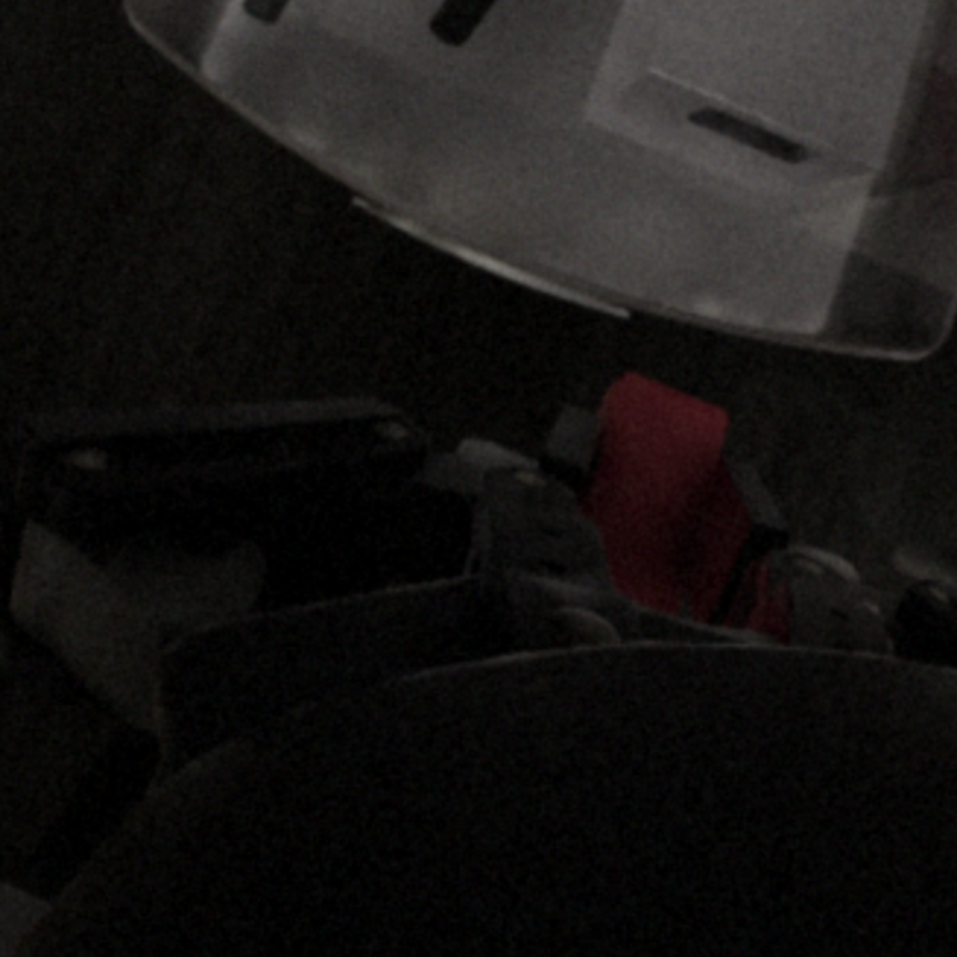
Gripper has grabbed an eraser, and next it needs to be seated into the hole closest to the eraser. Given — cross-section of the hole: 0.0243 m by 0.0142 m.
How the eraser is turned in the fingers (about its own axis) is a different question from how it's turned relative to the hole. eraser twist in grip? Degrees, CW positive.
+10°
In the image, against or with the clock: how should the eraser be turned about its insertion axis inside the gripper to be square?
against the clock
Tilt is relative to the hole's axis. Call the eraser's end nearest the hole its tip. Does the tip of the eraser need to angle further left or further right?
Further right
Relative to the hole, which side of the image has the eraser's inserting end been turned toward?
Left
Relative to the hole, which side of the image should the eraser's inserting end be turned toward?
Right
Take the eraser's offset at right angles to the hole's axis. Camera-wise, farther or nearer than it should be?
Farther
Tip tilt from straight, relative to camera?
26° away from the camera.
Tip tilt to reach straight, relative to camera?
26° toward the camera.
